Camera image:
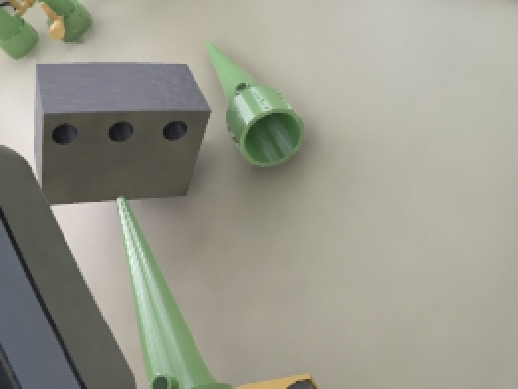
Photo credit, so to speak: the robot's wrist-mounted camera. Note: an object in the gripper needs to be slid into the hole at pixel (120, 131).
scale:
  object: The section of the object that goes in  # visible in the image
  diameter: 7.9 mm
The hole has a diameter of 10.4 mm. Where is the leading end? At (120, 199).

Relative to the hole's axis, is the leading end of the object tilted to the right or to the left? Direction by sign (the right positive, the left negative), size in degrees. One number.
-1
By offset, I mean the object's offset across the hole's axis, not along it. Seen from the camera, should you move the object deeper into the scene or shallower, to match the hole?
Shallower
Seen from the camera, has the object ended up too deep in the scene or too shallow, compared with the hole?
Too deep
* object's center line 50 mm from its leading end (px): (156, 310)
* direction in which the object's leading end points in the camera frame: [-0.28, -0.79, 0.55]
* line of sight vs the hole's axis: 41°
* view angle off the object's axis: 49°
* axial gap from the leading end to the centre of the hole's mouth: 26 mm
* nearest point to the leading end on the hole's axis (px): (134, 175)
